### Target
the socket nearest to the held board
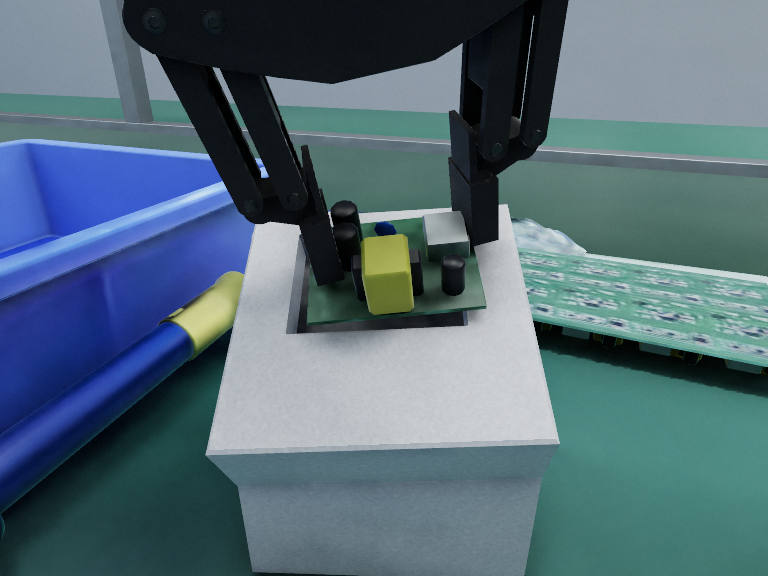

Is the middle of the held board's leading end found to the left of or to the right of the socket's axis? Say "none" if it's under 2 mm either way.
right
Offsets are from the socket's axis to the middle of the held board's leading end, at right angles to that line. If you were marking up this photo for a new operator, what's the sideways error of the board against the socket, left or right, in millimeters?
Right, 5 mm
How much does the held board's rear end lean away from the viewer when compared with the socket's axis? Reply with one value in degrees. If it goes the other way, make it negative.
1
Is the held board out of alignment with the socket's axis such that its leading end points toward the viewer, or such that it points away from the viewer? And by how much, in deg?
toward, 1°
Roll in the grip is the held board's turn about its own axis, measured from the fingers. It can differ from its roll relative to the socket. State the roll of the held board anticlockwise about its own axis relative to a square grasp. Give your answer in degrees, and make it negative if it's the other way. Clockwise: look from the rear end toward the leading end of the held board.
-11
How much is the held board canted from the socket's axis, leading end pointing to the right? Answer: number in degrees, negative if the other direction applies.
1
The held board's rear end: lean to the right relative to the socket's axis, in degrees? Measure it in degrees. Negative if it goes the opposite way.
-1
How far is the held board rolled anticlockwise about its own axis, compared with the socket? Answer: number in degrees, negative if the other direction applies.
3
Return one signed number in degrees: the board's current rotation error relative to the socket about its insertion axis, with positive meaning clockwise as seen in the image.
-3
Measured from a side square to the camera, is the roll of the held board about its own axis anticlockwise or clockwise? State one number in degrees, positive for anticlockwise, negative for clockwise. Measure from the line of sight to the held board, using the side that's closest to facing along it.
-3
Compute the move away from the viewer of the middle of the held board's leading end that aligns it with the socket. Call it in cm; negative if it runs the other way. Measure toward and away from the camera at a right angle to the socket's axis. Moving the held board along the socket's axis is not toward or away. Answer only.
0.0
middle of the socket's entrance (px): (376, 275)
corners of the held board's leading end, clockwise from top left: (313, 231), (466, 215), (486, 309), (307, 326)
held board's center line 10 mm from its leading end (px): (389, 243)
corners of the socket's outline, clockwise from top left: (299, 234), (455, 224), (468, 325), (285, 334)
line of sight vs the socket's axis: 39°
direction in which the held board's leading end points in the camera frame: [0.10, 0.62, 0.78]
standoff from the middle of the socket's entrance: 0.3 cm
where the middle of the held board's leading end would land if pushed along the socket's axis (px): (393, 272)
